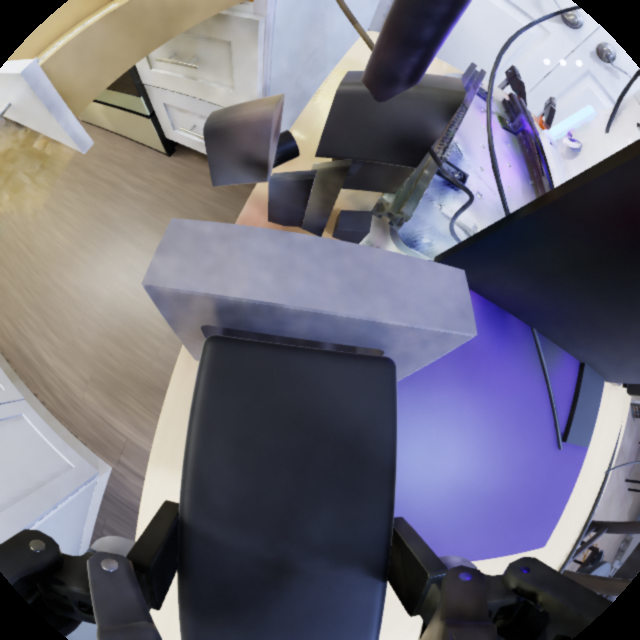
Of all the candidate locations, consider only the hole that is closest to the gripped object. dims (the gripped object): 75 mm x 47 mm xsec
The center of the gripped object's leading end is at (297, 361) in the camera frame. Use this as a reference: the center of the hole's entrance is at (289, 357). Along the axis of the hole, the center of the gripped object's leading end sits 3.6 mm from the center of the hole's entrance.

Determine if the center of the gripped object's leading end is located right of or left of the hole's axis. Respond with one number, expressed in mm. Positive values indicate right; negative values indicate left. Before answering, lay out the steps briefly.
Leading end at (297, 361), hole at (289, 357)
Gap along the axis ≈ 3.6 mm
Pushed straight in, it lands at (298, 353)
Its miss has a component of 8.7 px right
Scale that way ≈ 2.21 px/mm
Offset = 8.7 / 2.21 = 3.9 mm
Final answer: 3.9

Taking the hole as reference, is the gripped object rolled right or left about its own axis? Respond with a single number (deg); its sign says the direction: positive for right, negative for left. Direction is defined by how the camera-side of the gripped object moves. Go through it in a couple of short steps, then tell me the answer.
Across its leading end, its midline runs from (217, 350) to (375, 370)
Matched to the hole, that would run from (216, 350) to (375, 370)
So it's rolled about 0°
Final answer: 0

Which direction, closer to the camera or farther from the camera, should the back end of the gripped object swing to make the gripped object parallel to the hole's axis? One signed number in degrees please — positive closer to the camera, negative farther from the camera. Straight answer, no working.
0

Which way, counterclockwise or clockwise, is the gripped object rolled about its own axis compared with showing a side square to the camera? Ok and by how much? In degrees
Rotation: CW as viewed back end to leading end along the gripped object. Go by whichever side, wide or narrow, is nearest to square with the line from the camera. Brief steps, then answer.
Across its leading end, its midline runs from (217, 350) to (375, 370)
Square to the camera, that would run from (218, 352) to (377, 368)
So it's rolled about 4° clockwise
Final answer: clockwise, 4°

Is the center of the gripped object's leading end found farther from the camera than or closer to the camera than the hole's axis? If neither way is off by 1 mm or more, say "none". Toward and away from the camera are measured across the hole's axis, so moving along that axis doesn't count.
closer

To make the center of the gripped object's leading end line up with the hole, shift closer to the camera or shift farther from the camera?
farther

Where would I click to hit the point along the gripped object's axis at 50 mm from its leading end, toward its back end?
(287, 477)

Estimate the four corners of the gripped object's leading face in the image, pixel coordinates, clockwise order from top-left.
(207, 330), (395, 354), (361, 381), (223, 364)

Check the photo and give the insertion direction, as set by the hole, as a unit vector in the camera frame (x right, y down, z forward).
[0.07, -0.90, 0.44]

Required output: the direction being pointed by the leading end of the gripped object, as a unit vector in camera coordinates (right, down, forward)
[0.06, -0.89, 0.44]

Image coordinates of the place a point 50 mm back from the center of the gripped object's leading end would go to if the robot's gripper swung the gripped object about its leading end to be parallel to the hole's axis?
(286, 477)
